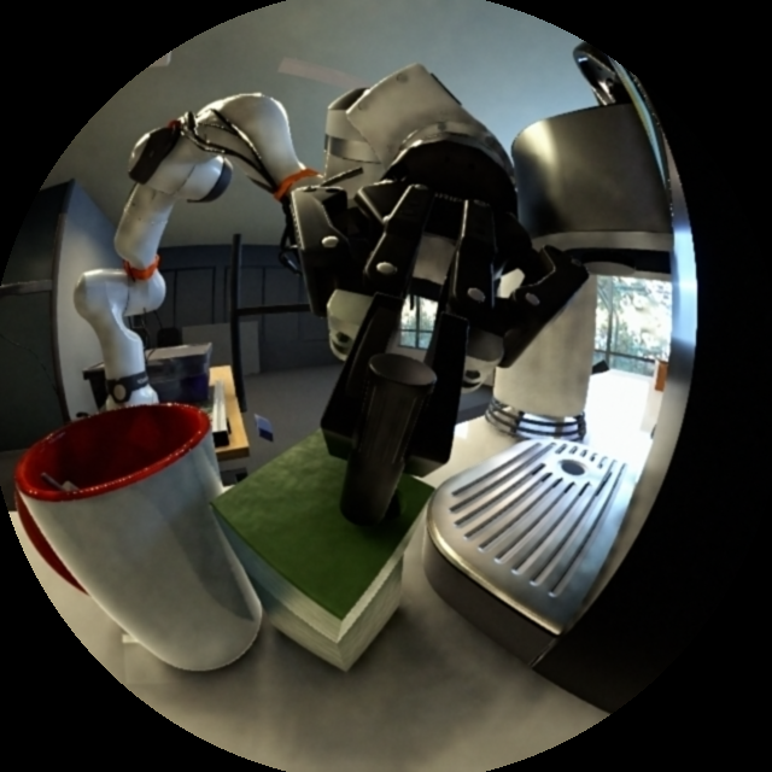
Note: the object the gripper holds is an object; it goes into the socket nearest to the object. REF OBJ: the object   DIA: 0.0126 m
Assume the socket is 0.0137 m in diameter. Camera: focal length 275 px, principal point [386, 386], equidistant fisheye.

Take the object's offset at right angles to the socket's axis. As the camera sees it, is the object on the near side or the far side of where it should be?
the near side
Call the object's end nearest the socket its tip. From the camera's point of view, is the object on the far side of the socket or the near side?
The near side
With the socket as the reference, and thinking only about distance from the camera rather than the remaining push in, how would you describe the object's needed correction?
Further from the camera
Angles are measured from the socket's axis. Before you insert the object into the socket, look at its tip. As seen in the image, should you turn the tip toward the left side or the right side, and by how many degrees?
The right side, 3.2 degrees
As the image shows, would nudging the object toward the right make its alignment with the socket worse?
No
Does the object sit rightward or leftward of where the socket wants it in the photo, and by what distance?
Leftward, 5 mm
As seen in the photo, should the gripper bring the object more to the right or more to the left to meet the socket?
It should bring it more to the right.
